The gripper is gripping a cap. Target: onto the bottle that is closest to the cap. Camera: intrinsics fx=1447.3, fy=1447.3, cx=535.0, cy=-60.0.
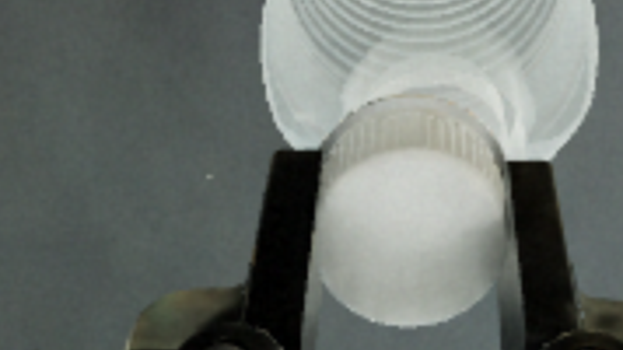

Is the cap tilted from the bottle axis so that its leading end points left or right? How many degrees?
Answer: 1° left
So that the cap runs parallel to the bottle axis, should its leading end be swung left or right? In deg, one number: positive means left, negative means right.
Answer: -1
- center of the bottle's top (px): (434, 154)
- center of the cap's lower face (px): (410, 184)
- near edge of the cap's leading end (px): (409, 91)
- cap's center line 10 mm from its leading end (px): (410, 218)
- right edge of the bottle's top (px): (509, 152)
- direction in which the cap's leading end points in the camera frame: [-0.09, -0.29, 0.95]
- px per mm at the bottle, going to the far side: 6.3
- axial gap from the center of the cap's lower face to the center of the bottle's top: 14.6 mm
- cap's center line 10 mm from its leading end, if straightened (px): (409, 216)
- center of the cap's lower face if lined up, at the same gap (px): (435, 196)
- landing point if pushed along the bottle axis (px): (410, 142)
